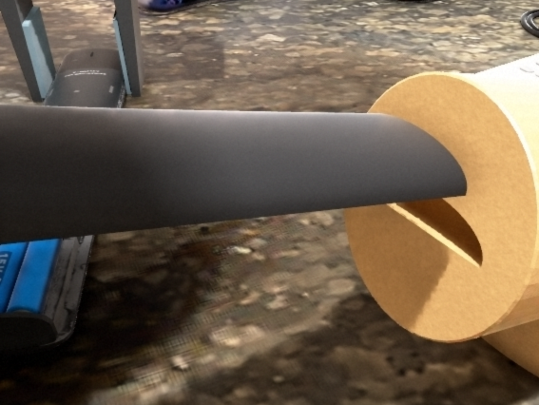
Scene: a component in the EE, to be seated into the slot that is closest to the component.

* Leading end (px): (411, 142)
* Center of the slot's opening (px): (427, 210)
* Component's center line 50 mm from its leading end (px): (216, 145)
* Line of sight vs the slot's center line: 44°
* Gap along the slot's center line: 7.2 mm
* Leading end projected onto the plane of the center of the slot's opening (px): (433, 142)
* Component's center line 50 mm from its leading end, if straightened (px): (215, 148)

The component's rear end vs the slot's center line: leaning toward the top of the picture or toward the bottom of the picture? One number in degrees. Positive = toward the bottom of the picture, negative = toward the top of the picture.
-1

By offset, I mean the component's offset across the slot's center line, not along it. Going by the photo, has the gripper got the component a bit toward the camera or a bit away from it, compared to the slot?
A bit toward the camera, 3.4 mm.

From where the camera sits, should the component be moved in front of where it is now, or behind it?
behind

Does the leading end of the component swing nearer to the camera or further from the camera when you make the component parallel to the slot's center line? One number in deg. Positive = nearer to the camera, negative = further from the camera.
+1
